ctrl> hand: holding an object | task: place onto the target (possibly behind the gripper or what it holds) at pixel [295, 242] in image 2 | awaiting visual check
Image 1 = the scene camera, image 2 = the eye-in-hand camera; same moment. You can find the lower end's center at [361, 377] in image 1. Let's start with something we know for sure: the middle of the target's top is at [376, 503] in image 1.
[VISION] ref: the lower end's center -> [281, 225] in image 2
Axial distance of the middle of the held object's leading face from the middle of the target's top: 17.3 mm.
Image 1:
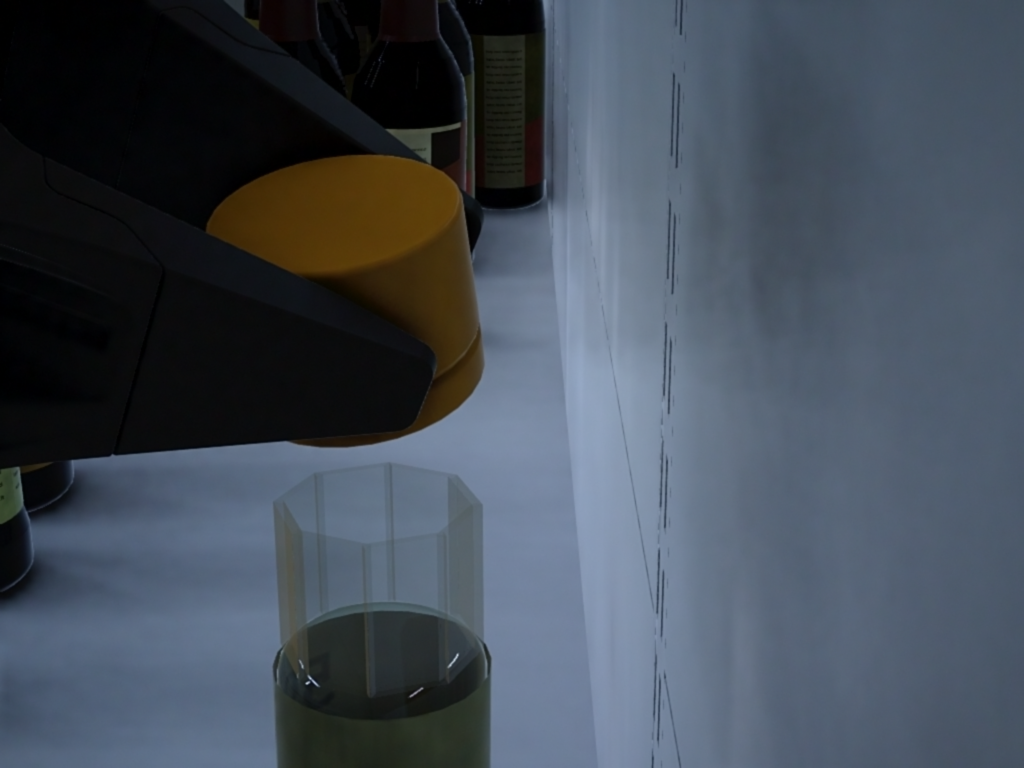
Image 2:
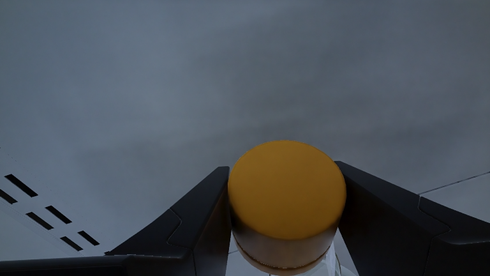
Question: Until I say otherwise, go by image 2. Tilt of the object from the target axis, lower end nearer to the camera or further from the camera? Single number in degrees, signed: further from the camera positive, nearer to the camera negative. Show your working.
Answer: Lower end at [281, 225]
20 mm back along its center line: [285, 193]
If it were straight, that would be at [269, 191]
The difference has a component of 6.2 px nearer to the camera
At about 2.8 px/mm, that's 6.2 / 2.8 = 2.2 mm
Its back end leans asin(2.2 / 20) = 6° that way, so its lower end points further from the camera
Final answer: 6
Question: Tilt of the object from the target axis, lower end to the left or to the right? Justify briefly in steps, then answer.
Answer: Lower end at [281, 225]
20 mm back along its center line: [285, 193]
If it were straight, that would be at [269, 191]
The difference has a component of 14.4 px to the right
At about 3.4 px/mm, that's 14.4 / 3.4 = 4.2 mm
Its back end leans asin(4.2 / 20) = 12° that way, so its lower end points to the left
Final answer: Left
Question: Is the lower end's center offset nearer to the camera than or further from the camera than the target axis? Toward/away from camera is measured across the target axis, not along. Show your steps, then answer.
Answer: Image 2: lower end at [281, 225], target at [295, 242]
Image 1: lower end at [361, 377], target at [376, 503]
Let g be the gap along the axis, d the offset away from image 2's camera, and s the offset to the right in image 2
s ≈ -2.6 mm
In image 2 it looks 6.4 mm out along the axis: 0.46 g + 0.89 d + 0.02 s = 6.4
In image 1 it looks 16.9 mm out along the axis: 0.91 g - 0.02 d - 0.41 s = 16.9
Solving: g = 17.4 mm, d = -1.7 mm
Final answer: Nearer
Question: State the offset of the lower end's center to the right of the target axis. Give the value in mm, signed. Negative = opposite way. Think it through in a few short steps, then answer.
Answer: Lower end at [281, 225], target at [295, 242]
Gap along the axis ≈ 17.3 mm
Pushed straight on, it lands at [290, 248]
Its miss has a component of 6.7 px to the left
Scale that way ≈ 2.64 px/mm
Offset = 6.7 / 2.64 = 2.5 mm
Final answer: -2.5
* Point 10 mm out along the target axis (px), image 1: [374, 435]
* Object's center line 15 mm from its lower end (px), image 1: [343, 281]
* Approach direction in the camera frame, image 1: [0.00, 0.94, 0.35]
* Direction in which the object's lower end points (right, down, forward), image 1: [0.10, 0.84, 0.54]
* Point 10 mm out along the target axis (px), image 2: [290, 229]
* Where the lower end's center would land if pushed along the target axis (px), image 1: [365, 495]
